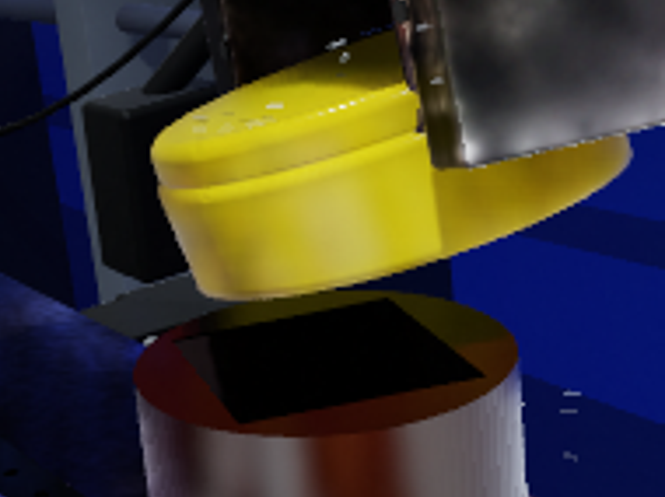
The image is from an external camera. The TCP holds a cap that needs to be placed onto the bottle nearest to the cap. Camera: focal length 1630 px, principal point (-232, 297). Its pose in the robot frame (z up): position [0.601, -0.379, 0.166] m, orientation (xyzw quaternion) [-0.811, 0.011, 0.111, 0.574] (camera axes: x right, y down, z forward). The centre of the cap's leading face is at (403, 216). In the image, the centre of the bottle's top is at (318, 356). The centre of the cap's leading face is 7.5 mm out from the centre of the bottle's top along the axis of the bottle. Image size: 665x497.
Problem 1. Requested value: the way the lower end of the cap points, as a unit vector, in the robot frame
[0.21, -0.15, -0.97]
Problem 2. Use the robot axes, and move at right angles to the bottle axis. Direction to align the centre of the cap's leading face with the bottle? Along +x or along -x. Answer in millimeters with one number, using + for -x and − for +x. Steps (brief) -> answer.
Move right ≈ -8.3 mm, along [0.98, -0.19, 0.00]
Move to the far side ≈ -14.8 mm, along [0.19, 0.98, 0.00]
x: -8.3 × 0.98 + -14.8 × 0.19 = -10.9 mm
Answer: 10.9
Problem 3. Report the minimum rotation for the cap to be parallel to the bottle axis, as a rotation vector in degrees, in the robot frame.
[9, 12, 0]
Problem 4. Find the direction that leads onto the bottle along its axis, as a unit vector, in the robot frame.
[0.00, 0.00, -1.00]
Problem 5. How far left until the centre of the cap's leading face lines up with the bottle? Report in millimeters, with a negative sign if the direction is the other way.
8.3
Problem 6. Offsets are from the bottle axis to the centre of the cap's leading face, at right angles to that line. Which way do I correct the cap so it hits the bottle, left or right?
left
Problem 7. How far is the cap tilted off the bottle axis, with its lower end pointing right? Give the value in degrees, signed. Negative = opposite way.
13
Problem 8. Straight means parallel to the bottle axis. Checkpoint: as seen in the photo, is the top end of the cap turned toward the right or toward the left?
left
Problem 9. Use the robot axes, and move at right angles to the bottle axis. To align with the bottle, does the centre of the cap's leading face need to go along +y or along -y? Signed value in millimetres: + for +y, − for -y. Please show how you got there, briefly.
Move right ≈ -8.3 mm, along [0.98, -0.19, 0.00]
Move to the far side ≈ -14.8 mm, along [0.19, 0.98, 0.00]
y: -8.3 × -0.19 + -14.8 × 0.98 = -12.9 mm
Answer: -12.9
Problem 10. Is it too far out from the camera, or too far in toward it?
Too far out from the camera, 14.8 mm.
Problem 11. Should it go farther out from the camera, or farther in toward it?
Farther in toward the camera, 14.8 mm.
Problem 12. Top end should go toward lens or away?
toward
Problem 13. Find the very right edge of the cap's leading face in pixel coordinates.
(629, 145)
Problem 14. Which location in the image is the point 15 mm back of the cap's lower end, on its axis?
(351, 68)
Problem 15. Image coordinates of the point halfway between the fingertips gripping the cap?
(438, 161)
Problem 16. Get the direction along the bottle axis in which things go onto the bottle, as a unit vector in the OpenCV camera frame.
[0.19, 0.93, 0.32]
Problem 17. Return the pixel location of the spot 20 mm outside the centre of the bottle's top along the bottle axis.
(298, 143)
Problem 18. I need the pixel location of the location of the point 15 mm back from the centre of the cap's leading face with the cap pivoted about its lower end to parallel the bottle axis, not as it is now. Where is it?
(391, 62)
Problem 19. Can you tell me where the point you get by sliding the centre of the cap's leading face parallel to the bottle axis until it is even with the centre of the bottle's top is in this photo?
(408, 290)
